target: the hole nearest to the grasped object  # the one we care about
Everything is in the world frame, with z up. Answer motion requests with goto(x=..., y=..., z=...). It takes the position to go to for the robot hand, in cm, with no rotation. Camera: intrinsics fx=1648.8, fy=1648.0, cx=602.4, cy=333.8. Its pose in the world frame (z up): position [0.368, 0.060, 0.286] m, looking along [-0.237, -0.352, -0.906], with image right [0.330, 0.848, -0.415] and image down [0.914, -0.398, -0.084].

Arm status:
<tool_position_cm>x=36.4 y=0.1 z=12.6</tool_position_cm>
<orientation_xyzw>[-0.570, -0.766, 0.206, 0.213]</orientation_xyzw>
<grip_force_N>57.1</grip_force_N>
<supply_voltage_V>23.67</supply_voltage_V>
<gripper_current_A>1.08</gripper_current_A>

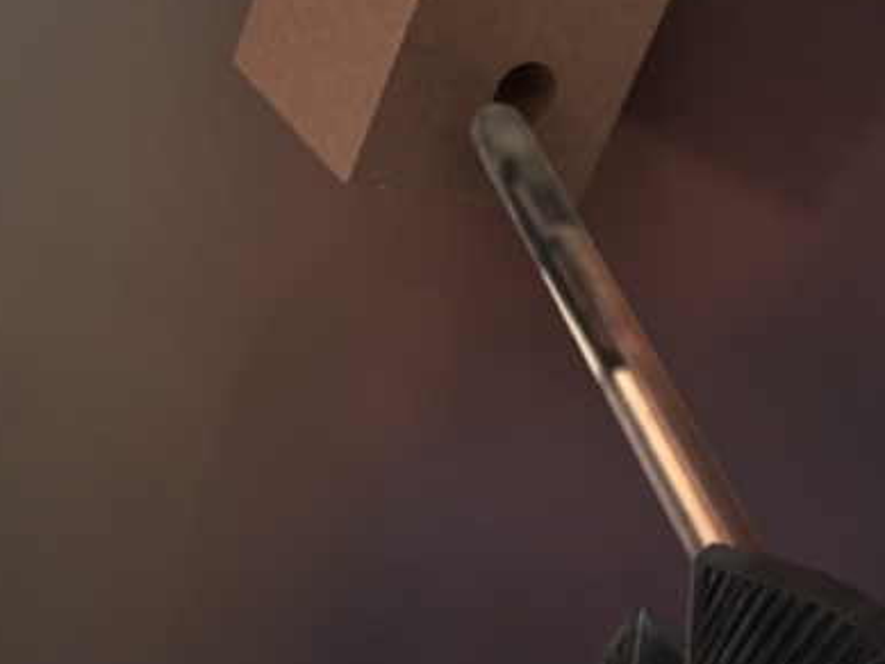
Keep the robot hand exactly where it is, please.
goto(x=36.4, y=0.1, z=12.6)
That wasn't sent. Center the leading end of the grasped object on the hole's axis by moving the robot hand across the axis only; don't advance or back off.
goto(x=36.5, y=0.6, z=11.6)
